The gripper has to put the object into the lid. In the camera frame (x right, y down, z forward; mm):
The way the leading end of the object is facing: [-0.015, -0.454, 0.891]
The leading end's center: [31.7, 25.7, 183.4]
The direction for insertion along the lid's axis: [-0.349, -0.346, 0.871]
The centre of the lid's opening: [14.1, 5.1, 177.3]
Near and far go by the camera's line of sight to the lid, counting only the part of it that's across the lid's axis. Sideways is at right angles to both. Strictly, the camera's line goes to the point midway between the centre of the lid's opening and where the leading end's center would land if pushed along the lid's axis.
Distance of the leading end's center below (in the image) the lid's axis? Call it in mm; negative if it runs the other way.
+3.5
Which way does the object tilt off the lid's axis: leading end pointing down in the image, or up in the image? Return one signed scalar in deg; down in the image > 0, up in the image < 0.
-17.7
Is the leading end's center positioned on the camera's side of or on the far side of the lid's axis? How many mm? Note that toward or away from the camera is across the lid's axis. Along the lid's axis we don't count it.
far side, 26.3 mm
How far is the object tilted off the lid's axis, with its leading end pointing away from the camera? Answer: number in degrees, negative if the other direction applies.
+9.9
